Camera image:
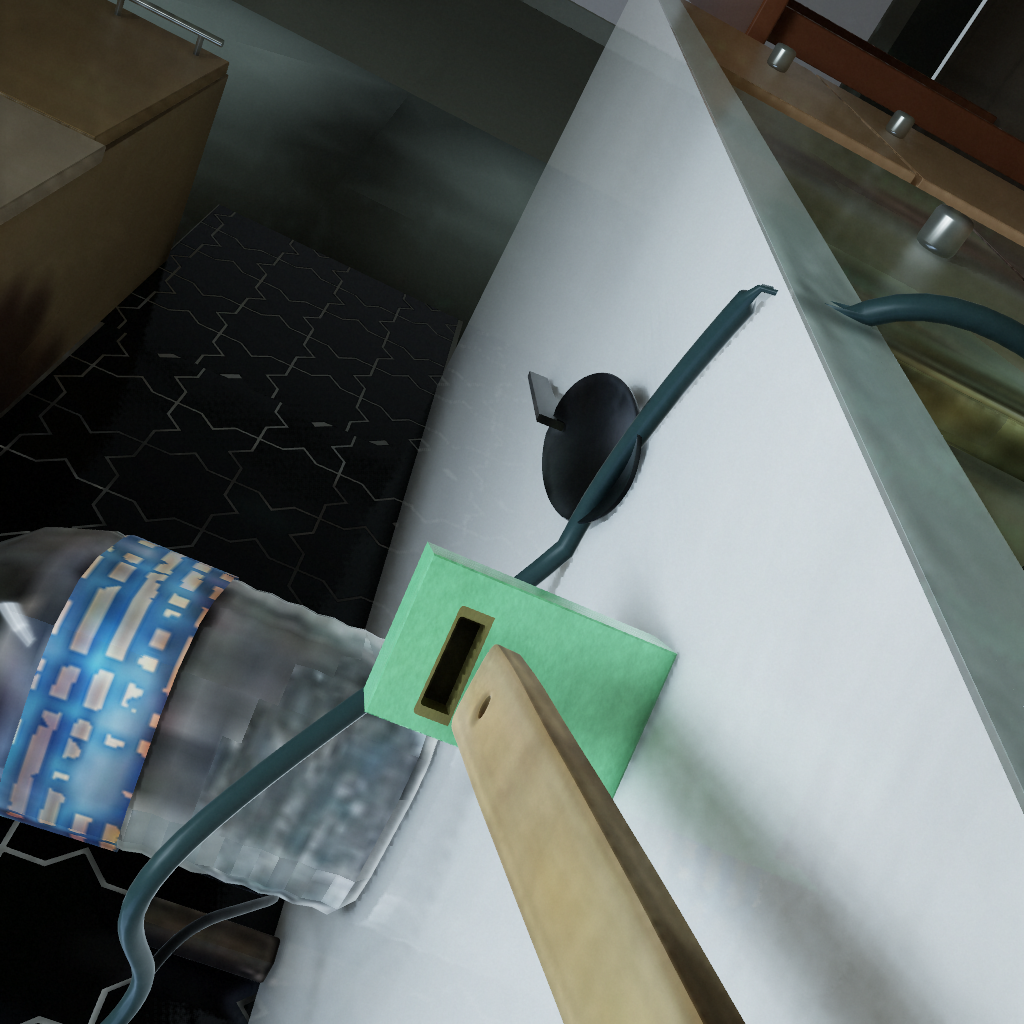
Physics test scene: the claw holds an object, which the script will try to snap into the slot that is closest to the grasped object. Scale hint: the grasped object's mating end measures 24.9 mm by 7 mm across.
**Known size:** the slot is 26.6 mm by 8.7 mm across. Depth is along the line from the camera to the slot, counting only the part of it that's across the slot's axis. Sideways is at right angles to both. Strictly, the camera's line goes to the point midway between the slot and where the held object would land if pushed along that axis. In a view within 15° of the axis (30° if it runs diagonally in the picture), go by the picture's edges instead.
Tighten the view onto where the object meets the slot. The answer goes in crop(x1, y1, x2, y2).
crop(320, 550, 610, 840)
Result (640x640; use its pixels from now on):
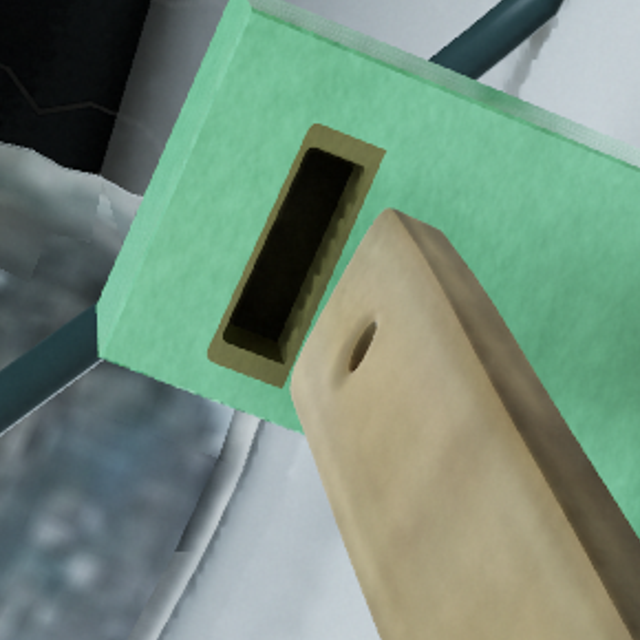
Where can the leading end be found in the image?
x=357, y=299
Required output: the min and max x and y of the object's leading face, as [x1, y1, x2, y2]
[295, 215, 425, 386]
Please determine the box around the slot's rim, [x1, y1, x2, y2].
[220, 143, 370, 365]
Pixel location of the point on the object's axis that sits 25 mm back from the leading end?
x=390, y=369
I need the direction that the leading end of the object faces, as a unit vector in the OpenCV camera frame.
[-0.17, -0.13, 0.98]
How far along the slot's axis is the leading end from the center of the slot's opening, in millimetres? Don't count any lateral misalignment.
16.8 mm
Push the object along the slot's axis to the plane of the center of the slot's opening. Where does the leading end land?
x=340, y=263
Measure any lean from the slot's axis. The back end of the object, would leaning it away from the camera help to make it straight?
No
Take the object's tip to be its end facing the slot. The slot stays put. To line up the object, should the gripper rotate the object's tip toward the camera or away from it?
Rotate the tip 2° away from the camera.
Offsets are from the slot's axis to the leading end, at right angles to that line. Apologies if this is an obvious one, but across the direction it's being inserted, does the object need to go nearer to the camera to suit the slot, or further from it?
nearer
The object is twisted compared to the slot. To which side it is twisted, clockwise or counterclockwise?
Clockwise
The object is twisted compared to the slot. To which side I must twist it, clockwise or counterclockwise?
Counterclockwise
